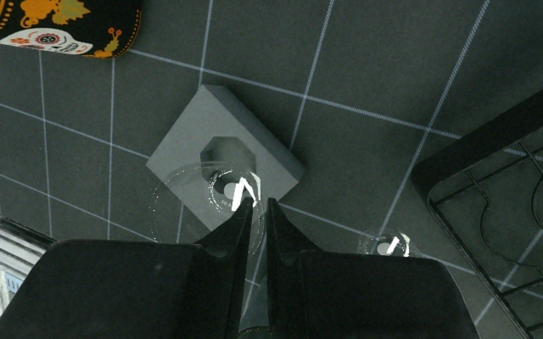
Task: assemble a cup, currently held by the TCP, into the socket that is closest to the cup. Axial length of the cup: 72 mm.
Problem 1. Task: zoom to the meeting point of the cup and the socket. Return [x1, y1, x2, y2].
[140, 100, 340, 300]
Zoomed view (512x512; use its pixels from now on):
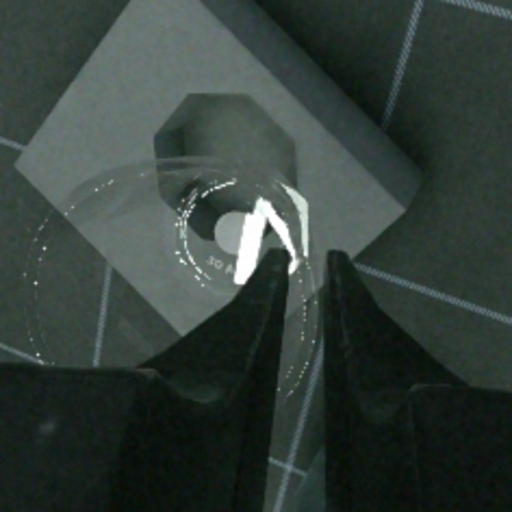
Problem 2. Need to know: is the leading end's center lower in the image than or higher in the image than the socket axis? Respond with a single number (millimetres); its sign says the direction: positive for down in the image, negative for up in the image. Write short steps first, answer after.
Leading end at (241, 228), socket at (224, 170)
Gap along the axis ≈ 12.0 mm
Pushed straight in, it lands at (255, 216)
Its miss has a component of 43.6 px down in the image
Scale that way ≈ 2.84 px/mm
Offset = 43.6 / 2.84 = 15.4 mm
So: 15.4
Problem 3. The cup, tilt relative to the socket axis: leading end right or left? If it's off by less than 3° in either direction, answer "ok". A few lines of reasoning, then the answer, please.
Leading end at (241, 228)
50 mm back along its center line: (197, 276)
If it were straight, that would be at (159, 296)
The difference has a component of 37.0 px right
At about 3.66 px/mm, that's 37.0 / 3.66 = 10.1 mm
Its rear end leans asin(10.1 / 50) = 12° that way, so its leading end points left
So: Left
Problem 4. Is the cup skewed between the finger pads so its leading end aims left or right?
Right
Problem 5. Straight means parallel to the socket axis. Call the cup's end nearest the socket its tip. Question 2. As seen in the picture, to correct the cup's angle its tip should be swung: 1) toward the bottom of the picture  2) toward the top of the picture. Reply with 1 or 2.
2
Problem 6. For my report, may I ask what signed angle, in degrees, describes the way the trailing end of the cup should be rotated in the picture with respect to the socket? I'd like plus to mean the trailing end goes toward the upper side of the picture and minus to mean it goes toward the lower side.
-7°
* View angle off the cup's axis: 18°
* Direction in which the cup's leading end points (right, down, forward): [0.07, -0.16, 0.98]
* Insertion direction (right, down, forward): [0.28, -0.27, 0.92]
